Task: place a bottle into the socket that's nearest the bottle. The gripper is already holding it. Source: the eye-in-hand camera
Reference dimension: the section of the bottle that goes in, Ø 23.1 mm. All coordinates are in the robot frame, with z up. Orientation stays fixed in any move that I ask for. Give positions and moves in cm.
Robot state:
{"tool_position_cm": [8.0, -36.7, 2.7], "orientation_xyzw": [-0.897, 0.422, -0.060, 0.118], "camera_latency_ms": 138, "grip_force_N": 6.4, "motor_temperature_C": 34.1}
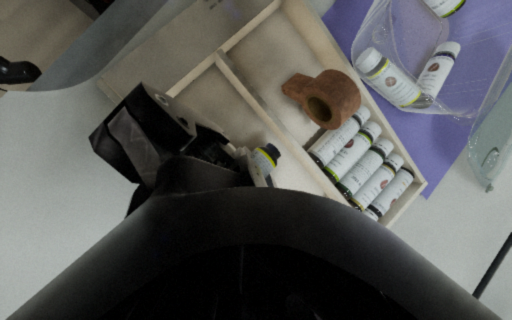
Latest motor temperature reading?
34.1 C
